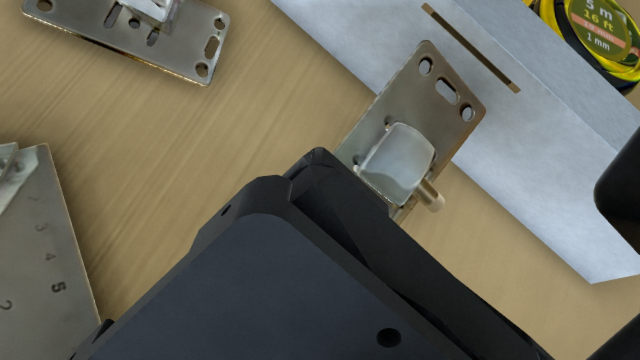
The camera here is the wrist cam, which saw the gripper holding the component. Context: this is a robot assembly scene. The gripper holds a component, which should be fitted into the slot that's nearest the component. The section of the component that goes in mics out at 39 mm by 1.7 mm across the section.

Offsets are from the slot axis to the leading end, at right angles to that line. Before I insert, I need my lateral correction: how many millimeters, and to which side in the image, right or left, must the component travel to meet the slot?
1.2 mm, left

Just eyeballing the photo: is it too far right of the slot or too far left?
It's too far right.

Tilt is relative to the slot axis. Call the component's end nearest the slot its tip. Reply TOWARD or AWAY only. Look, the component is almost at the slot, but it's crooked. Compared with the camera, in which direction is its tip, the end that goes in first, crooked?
TOWARD

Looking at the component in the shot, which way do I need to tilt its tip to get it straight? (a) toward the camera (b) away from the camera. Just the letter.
b

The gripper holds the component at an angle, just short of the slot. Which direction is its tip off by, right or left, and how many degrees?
Right, 4 degrees

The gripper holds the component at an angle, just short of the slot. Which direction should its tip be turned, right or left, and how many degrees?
Left, 4 degrees

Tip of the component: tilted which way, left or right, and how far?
4° to the right

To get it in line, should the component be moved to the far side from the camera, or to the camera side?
To the far side from the camera, 6.9 mm.

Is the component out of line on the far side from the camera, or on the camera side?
On the camera side, 6.9 mm.

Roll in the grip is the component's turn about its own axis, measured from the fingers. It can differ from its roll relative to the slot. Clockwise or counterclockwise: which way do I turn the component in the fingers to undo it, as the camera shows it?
counterclockwise

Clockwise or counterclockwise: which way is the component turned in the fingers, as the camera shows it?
clockwise

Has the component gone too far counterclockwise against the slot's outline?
No
